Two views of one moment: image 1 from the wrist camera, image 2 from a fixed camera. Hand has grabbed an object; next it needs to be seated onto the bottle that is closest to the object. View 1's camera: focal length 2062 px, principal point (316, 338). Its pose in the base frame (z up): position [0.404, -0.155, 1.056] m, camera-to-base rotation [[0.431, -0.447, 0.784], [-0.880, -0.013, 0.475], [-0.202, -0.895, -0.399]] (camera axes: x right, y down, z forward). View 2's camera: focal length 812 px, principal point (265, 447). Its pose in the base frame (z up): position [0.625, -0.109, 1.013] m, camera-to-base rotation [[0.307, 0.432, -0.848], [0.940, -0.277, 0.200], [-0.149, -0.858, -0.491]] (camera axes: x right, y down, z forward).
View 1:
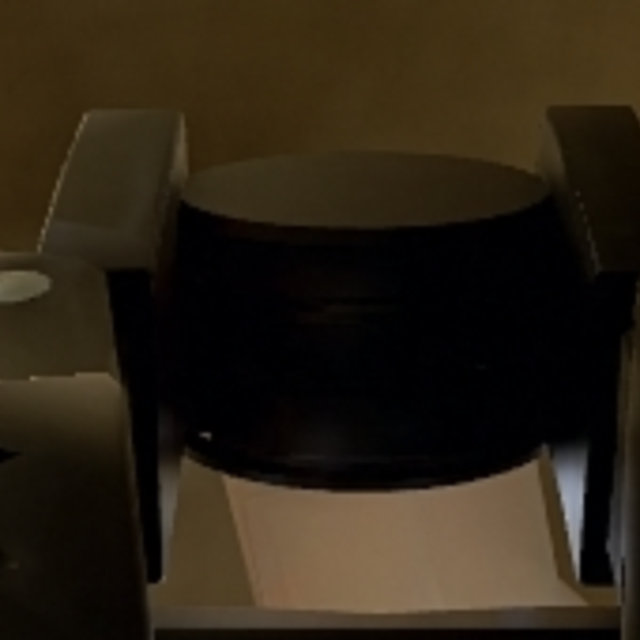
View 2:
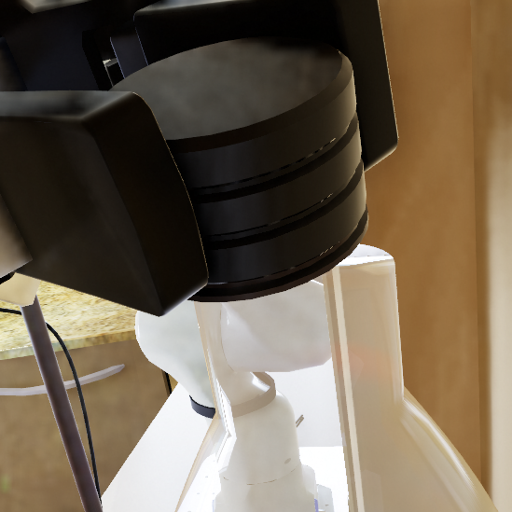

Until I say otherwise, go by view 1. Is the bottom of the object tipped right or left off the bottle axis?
left
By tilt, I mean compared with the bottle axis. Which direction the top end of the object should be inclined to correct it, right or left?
It should be inclined to the left.
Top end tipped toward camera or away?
away
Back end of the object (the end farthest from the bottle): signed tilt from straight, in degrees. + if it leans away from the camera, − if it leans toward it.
7°
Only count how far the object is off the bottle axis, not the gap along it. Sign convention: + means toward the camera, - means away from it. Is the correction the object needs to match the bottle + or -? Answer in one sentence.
The correction is -.
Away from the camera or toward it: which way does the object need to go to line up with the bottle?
away
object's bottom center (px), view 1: (362, 427)
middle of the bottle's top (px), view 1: (373, 435)
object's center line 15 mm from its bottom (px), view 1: (362, 237)
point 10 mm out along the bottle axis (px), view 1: (349, 324)
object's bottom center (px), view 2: (250, 235)
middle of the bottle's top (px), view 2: (292, 274)
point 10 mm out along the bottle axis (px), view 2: (280, 192)
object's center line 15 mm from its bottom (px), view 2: (224, 117)
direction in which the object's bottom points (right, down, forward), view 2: [0.18, 0.71, 0.68]
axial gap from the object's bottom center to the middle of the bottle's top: 4.2 mm
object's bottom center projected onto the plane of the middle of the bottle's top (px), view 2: (255, 267)
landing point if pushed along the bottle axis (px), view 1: (373, 475)
